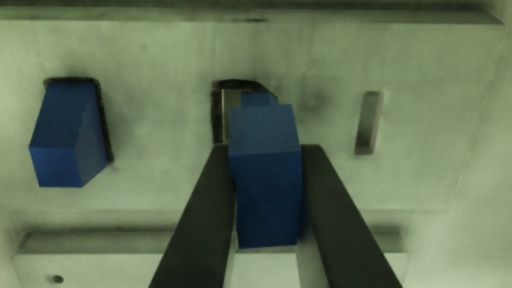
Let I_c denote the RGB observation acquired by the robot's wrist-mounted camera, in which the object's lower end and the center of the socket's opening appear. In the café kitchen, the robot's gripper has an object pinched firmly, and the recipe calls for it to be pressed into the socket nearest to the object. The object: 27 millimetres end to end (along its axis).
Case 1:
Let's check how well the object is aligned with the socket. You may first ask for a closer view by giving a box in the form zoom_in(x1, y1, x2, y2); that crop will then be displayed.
zoom_in(160, 40, 370, 250)
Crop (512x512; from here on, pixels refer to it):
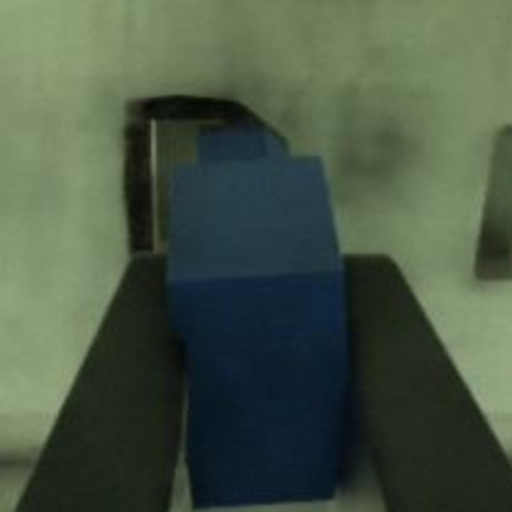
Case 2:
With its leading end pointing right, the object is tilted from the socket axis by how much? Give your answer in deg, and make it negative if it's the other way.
-1
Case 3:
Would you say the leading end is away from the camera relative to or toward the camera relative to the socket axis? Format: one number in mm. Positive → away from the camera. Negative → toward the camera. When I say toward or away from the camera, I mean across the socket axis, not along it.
-3
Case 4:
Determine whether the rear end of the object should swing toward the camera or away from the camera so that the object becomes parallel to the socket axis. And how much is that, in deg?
0°
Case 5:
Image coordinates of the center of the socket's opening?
(204, 208)
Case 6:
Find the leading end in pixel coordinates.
(247, 204)
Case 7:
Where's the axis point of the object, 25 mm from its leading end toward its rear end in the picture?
(261, 382)
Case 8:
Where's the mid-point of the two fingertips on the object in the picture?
(240, 285)
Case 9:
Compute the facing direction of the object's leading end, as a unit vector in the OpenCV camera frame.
[-0.03, -0.55, 0.84]
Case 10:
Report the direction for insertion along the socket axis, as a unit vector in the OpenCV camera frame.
[-0.02, -0.55, 0.84]
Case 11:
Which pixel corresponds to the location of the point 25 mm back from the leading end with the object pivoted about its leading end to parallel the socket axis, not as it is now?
(258, 382)
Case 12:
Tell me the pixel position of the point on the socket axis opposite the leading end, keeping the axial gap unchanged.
(204, 229)
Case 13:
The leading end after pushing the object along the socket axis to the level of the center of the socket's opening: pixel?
(245, 183)
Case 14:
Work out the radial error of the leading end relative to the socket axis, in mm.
5 mm
